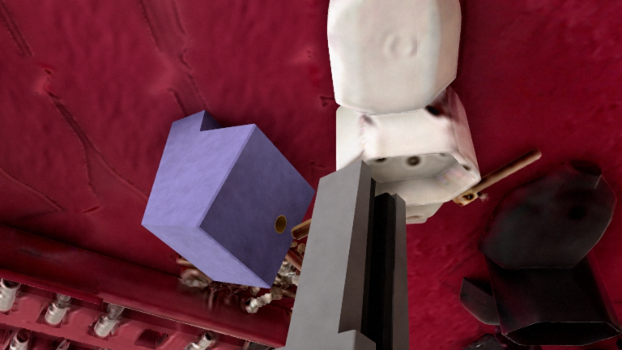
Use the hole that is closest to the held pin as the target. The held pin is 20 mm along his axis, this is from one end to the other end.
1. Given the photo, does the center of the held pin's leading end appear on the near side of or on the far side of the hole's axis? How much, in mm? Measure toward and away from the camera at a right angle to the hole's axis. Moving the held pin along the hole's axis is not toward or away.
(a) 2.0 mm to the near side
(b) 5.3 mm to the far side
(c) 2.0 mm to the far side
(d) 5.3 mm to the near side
a
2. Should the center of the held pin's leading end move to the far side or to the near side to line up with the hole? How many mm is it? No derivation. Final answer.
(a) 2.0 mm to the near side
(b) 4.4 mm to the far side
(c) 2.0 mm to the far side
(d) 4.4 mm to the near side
c
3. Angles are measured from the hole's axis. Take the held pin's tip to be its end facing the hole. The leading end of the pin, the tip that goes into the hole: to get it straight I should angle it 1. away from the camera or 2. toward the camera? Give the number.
1
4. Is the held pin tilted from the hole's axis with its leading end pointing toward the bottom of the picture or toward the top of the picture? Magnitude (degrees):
25 degrees down
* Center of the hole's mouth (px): [280, 224]
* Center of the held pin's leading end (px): [293, 234]
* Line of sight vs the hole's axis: 46 degrees
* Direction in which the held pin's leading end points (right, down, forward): [-0.82, 0.42, 0.38]
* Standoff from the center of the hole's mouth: 6.9 mm
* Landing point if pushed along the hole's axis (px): [275, 233]
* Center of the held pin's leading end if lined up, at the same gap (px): [299, 224]
